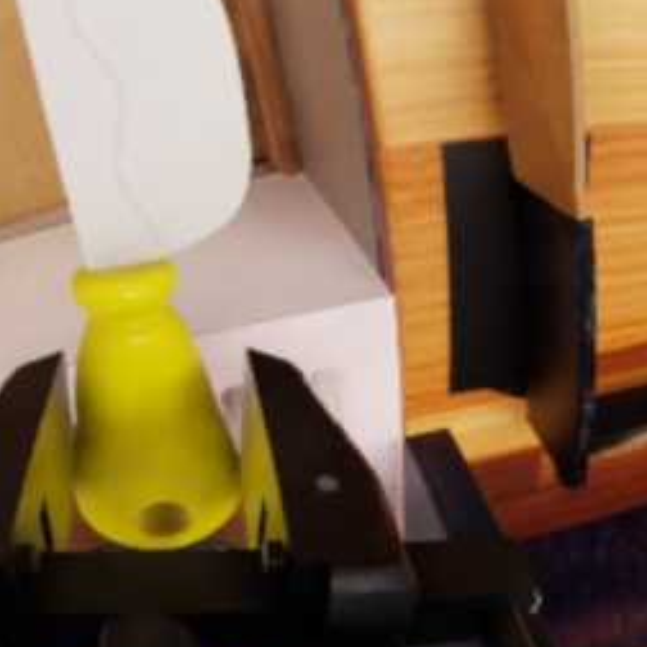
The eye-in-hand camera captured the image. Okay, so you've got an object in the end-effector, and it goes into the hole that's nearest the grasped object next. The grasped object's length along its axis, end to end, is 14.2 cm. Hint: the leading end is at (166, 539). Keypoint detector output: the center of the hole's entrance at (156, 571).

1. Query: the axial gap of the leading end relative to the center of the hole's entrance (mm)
2.6
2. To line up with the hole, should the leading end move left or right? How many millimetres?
2.5 mm left
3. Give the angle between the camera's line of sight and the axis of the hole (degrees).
40
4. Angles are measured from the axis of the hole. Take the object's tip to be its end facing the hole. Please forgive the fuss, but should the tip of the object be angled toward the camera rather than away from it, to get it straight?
No
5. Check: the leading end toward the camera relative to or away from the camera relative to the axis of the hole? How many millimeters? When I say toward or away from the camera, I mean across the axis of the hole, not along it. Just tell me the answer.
6.4 mm away
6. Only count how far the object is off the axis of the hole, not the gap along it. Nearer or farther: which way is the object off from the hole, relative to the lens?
Farther
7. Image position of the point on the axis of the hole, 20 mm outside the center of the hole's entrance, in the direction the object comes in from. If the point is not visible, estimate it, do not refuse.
(150, 500)
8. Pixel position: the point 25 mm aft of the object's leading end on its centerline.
(152, 442)
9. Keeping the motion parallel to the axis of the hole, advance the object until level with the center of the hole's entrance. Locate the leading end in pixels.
(167, 547)
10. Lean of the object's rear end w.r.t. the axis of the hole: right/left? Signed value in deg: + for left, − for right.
+4
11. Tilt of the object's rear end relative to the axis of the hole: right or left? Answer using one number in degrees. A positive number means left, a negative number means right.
+4
